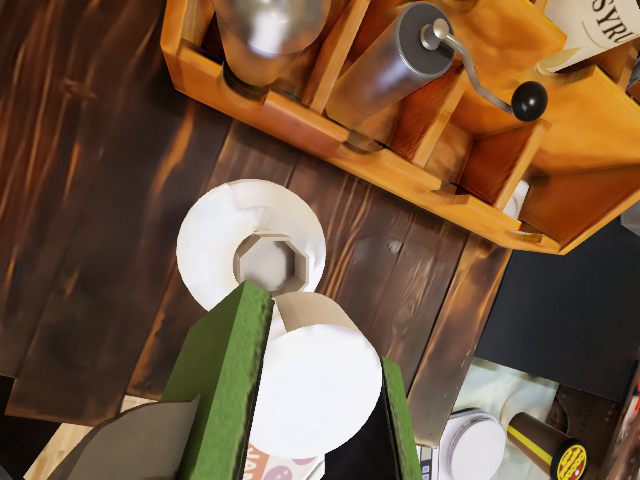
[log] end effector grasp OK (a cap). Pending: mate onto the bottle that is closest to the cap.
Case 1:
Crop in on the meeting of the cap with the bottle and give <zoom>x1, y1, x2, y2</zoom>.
<zoom>160, 180, 450, 470</zoom>
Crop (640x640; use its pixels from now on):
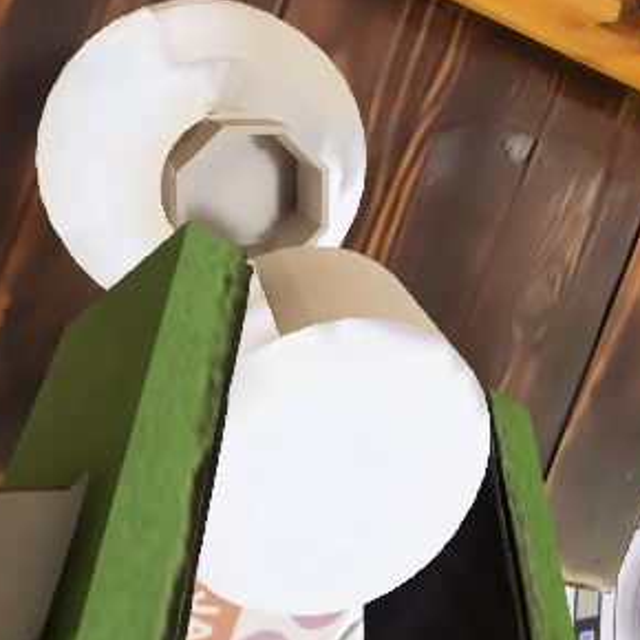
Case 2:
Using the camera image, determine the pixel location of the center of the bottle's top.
(255, 202)
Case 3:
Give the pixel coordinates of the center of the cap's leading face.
(299, 370)
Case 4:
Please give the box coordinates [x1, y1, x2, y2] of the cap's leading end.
[163, 245, 422, 486]
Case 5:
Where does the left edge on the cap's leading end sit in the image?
(161, 387)
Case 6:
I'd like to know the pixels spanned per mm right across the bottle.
6.0
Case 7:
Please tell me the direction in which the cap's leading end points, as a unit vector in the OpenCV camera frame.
[-0.28, -0.22, 0.93]
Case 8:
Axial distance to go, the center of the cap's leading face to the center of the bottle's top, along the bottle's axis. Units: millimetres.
31.4 mm
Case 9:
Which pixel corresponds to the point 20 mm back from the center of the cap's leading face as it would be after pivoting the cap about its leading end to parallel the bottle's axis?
(352, 457)
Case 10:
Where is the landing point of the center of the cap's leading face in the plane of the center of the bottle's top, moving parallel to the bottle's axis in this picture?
(253, 291)
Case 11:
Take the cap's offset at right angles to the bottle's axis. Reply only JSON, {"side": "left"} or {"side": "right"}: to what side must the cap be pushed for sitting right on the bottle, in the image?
{"side": "right"}
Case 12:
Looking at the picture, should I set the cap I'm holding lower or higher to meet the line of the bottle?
higher
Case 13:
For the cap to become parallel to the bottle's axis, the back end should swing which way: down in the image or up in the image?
up
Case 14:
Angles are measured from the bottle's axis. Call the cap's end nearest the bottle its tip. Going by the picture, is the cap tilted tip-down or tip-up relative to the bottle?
tip-up
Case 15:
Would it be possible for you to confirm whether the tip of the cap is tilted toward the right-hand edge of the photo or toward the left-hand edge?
It is tilted toward the right-hand edge.
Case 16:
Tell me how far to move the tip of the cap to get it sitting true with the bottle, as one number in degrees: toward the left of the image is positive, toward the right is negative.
2°
